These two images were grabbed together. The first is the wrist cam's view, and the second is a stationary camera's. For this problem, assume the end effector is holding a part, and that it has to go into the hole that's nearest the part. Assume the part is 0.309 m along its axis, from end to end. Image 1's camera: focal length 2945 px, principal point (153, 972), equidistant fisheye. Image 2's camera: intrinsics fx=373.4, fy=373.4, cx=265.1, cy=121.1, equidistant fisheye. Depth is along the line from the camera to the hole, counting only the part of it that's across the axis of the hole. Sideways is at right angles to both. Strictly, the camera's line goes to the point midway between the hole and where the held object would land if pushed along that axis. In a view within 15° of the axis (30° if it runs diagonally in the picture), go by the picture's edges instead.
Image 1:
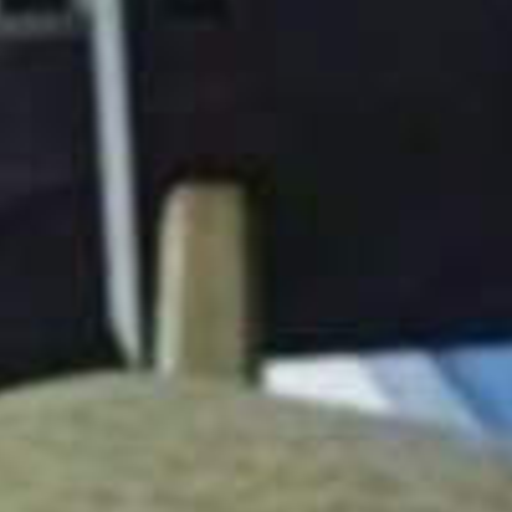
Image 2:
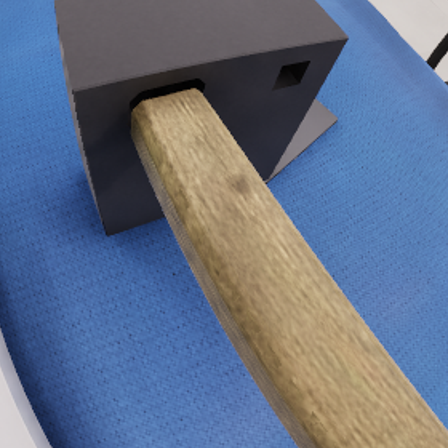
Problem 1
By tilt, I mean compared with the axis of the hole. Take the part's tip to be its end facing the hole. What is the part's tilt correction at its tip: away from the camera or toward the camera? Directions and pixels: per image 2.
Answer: The tip needs 8° toward the camera.
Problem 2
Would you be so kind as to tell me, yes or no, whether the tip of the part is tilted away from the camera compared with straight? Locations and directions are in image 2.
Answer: Yes
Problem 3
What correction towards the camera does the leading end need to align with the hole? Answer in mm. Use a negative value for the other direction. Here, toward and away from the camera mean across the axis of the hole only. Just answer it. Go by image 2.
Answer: -0.1
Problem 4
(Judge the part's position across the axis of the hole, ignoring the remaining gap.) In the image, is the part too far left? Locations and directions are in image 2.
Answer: Yes
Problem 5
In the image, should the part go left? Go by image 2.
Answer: No
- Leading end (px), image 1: (216, 240)
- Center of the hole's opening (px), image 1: (212, 231)
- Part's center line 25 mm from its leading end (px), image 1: (216, 287)
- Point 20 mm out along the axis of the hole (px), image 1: (234, 266)
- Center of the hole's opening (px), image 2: (166, 104)
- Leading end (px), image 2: (165, 112)
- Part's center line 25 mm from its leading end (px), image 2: (214, 201)
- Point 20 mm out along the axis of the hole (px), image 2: (201, 179)
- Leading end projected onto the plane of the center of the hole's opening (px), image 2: (162, 106)
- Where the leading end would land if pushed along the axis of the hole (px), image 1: (214, 237)
